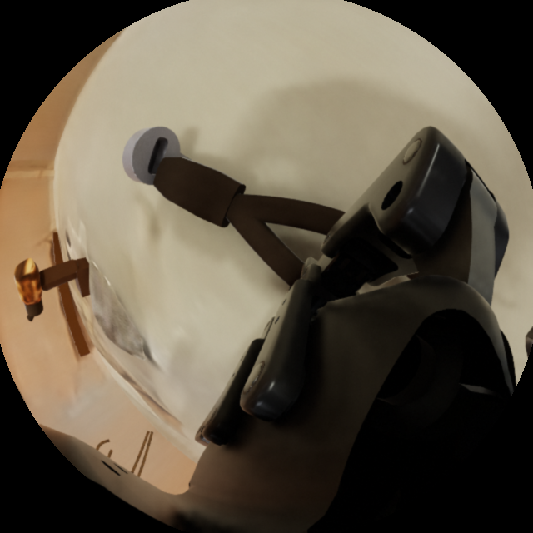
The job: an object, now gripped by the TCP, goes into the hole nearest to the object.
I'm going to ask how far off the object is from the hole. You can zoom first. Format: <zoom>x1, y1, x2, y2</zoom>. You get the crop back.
<zoom>120, 90, 280, 250</zoom>
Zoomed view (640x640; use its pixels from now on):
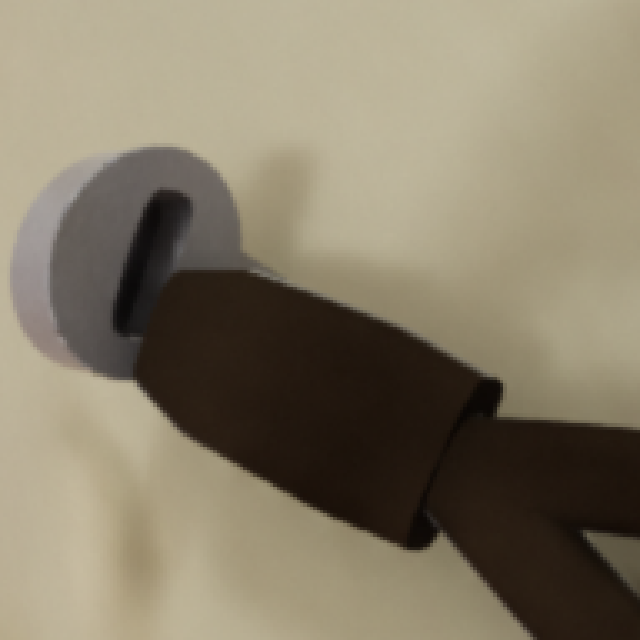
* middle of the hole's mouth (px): [152, 263]
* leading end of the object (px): [168, 330]
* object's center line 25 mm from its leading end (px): [239, 358]
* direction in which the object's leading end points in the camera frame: [-0.87, -0.48, 0.13]
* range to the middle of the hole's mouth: 18.5 cm
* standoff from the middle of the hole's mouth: 4.2 mm
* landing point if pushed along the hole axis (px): [157, 328]
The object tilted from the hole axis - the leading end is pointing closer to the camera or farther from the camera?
closer
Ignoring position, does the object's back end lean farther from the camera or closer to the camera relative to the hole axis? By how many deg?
4° farther
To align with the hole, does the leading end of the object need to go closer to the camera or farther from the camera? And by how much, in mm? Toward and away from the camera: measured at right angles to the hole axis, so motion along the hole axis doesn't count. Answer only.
5.6 mm closer
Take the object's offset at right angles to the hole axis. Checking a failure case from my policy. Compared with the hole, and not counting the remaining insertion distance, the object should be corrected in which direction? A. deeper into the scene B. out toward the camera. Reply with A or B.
B
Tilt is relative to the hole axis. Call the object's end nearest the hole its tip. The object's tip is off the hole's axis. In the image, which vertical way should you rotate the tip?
Down
